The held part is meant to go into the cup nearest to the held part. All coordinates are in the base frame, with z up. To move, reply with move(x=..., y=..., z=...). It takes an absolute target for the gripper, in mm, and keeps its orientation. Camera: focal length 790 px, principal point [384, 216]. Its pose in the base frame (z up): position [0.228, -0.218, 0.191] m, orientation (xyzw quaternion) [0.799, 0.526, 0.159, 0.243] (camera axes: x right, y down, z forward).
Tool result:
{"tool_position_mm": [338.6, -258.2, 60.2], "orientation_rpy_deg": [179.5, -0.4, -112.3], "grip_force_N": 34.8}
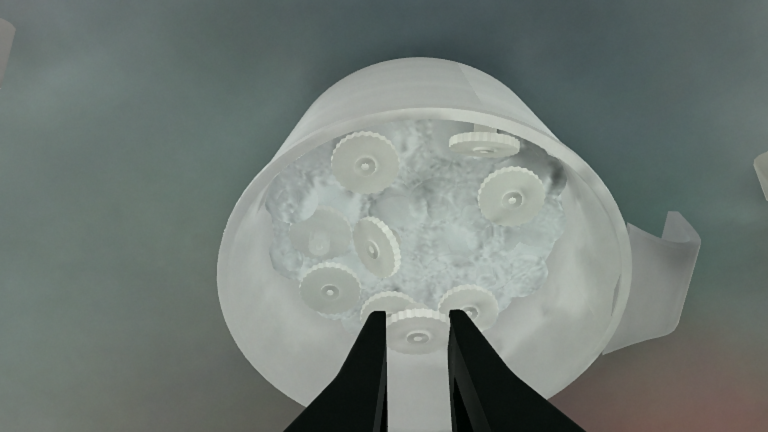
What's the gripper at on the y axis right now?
-258.2 mm

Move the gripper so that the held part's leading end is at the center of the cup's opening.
move(x=338.7, y=-256.4, z=56.1)

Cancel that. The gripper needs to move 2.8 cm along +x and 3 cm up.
move(x=366.6, y=-258.2, z=90.2)

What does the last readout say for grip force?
34.8 N
